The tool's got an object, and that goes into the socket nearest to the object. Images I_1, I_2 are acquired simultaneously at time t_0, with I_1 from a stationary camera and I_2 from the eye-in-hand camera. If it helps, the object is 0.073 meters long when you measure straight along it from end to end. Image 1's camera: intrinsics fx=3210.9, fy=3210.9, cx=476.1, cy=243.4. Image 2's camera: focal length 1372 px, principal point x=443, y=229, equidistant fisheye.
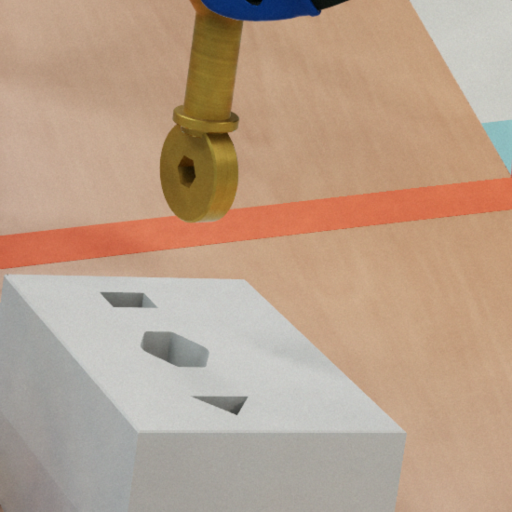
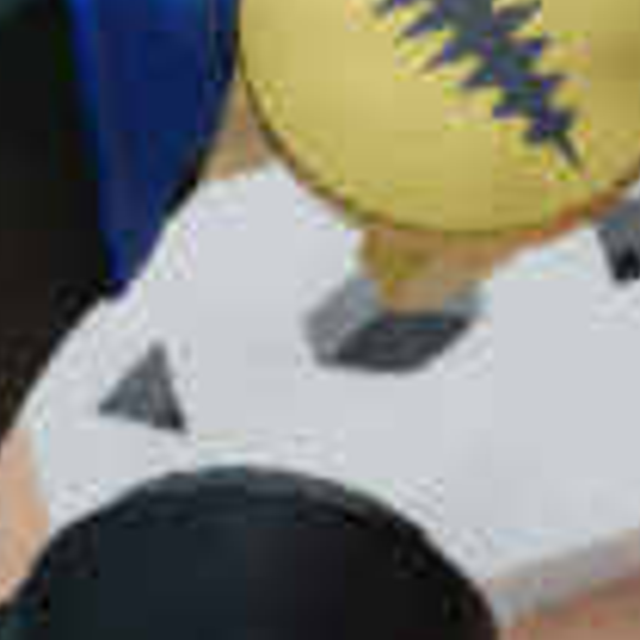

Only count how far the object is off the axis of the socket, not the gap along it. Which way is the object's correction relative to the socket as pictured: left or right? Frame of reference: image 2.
Left
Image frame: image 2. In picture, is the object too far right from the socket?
Yes
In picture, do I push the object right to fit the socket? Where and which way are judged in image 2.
No
